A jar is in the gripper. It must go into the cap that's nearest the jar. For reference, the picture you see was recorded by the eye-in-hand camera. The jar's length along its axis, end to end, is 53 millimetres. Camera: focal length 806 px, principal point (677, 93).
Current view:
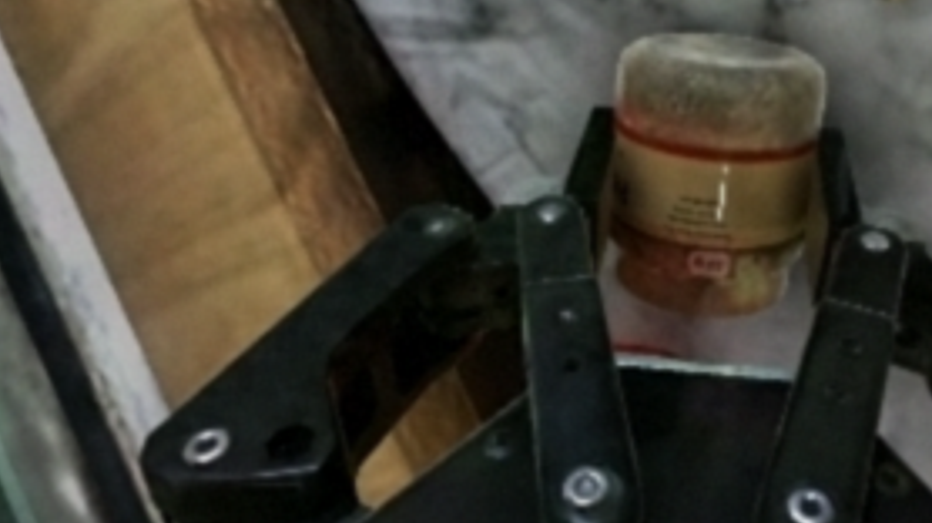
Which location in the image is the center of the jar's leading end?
(700, 273)
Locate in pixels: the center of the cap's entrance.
(629, 387)
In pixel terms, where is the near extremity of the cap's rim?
(620, 438)
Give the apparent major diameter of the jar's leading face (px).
171 px
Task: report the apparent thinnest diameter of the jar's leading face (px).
78 px
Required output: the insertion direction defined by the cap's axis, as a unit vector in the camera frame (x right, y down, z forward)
[-0.10, 0.98, 0.19]
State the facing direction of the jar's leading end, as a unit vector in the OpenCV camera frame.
[-0.09, 0.96, 0.25]
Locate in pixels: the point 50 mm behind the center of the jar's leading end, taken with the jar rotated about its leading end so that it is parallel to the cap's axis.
(725, 61)
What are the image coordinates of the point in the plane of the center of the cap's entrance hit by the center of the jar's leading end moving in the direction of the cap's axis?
(685, 401)
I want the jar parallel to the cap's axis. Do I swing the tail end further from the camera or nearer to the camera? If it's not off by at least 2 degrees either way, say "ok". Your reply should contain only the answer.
further
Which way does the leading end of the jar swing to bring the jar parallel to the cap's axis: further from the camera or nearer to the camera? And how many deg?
nearer, 3 degrees
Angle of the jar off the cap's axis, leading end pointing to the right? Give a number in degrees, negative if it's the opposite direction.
1
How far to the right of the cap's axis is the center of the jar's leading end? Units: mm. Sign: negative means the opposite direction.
14.0
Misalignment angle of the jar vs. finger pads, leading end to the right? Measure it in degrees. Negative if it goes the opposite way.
-1
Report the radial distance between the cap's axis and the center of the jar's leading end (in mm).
14.4 mm
